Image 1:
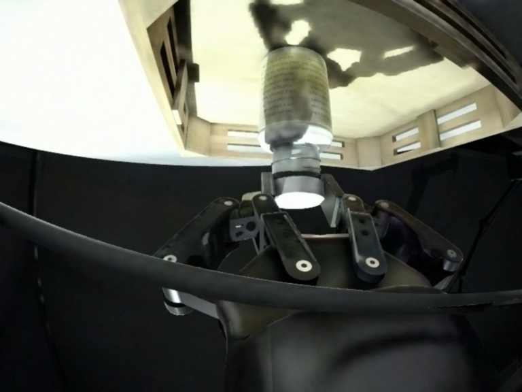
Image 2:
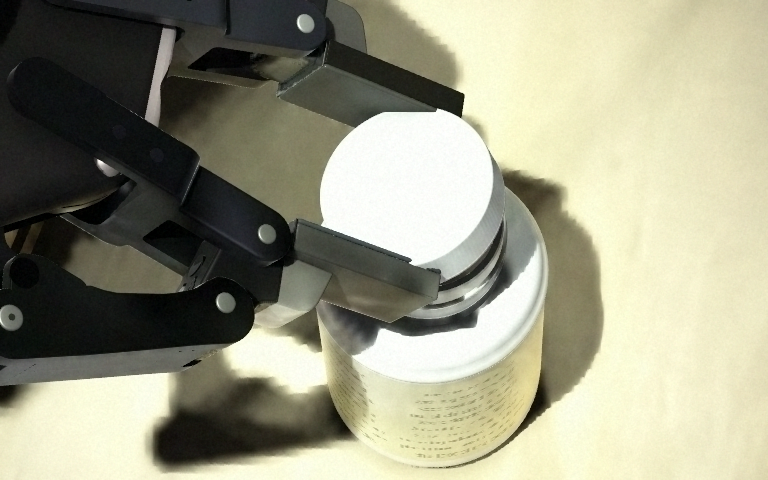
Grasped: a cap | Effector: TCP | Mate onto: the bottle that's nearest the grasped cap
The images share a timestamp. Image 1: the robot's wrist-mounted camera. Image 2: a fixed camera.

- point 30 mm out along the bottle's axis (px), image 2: (424, 165)
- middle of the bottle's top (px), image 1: (296, 175)
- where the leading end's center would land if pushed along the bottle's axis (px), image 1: (296, 174)
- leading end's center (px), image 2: (418, 206)
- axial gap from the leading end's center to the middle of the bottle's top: 9 mm
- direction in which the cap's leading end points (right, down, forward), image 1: [0.01, -0.95, 0.31]
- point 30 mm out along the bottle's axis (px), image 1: (296, 216)
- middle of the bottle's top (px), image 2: (426, 222)
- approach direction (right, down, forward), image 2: [0.03, 0.40, 0.92]
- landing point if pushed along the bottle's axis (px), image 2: (418, 222)
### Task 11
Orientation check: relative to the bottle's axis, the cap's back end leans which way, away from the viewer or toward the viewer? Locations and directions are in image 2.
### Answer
away
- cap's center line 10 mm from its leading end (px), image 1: (296, 199)
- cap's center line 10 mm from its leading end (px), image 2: (406, 187)
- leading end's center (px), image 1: (296, 186)
